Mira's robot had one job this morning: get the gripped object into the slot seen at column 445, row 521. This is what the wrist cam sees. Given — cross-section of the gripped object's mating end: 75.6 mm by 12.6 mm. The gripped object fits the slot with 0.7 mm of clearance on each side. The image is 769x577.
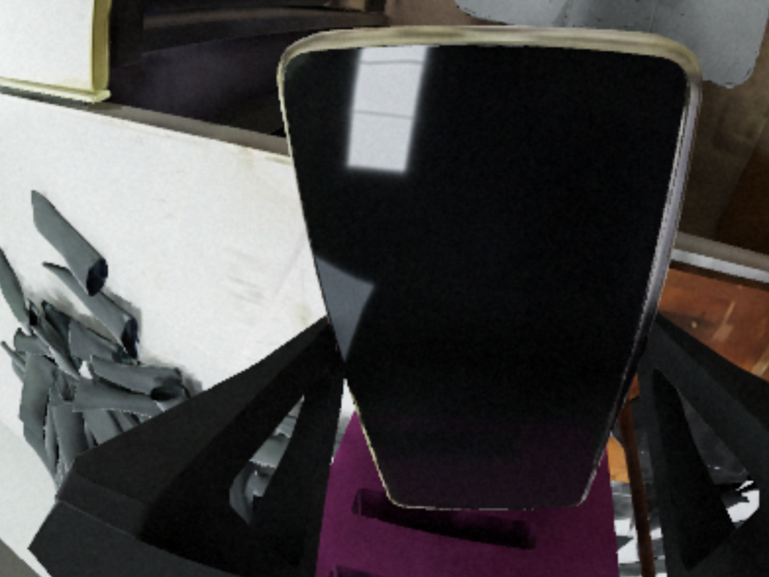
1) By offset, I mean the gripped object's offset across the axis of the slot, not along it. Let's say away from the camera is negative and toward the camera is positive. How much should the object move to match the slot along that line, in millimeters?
+8 mm
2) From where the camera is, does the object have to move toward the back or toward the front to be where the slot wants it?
front
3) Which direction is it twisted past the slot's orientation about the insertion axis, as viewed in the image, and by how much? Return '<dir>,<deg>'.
counterclockwise,6.2
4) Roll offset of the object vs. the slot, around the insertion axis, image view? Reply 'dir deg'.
ccw 6.2
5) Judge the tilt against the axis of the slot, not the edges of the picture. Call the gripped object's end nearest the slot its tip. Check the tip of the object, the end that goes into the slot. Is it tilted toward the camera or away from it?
Away from it
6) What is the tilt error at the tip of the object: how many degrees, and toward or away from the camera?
7.8° away from the camera
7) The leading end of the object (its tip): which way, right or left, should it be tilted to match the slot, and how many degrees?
Left, 9.5°
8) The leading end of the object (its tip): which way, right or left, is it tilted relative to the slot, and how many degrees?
Right, 9.5°
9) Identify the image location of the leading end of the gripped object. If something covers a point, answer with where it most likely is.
(488, 498)
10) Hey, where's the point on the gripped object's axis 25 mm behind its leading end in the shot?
(488, 470)
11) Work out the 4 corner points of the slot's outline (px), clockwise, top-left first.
(359, 485), (537, 522), (536, 550), (350, 512)
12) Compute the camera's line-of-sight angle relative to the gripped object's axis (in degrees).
24.6
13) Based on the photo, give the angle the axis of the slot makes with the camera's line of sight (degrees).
26.9
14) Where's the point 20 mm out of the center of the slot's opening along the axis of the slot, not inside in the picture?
(452, 499)
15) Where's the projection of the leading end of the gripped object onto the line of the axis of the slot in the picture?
(451, 503)
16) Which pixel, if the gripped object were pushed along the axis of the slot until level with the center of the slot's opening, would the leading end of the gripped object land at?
(480, 516)
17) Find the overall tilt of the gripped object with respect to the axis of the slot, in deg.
12.3
